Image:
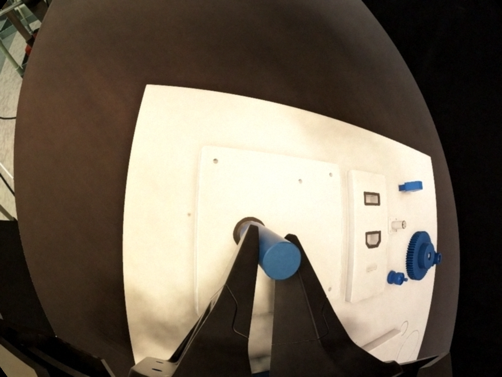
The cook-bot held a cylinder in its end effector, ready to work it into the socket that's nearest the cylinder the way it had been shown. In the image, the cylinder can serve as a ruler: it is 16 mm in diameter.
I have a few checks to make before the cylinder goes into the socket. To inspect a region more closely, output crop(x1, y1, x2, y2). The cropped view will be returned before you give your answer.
crop(220, 190, 320, 290)
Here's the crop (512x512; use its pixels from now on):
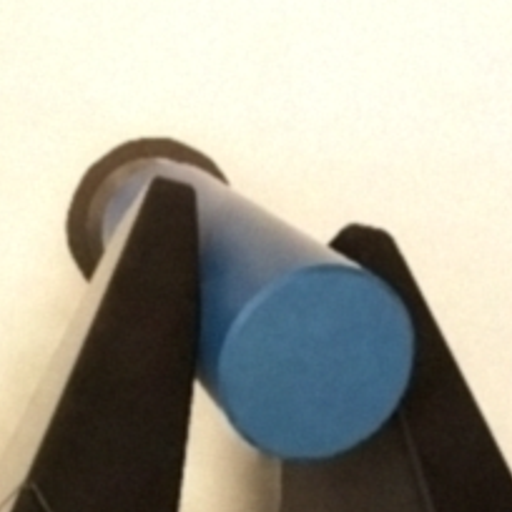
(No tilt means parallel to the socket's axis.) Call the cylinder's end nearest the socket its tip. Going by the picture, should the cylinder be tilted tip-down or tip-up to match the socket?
tip-down
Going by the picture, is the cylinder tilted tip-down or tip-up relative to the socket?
tip-up
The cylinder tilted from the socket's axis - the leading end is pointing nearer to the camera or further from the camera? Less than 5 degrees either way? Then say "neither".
neither
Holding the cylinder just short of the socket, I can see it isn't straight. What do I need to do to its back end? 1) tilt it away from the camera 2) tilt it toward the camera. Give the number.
1
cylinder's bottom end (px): [168, 229]
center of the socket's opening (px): [153, 226]
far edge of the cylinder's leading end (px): [232, 240]
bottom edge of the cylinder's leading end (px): [154, 293]
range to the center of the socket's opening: 13.5 cm
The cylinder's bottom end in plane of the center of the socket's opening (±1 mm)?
no
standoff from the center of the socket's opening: 7 mm
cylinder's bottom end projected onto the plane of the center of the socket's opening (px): [151, 226]
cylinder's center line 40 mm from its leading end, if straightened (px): [324, 253]
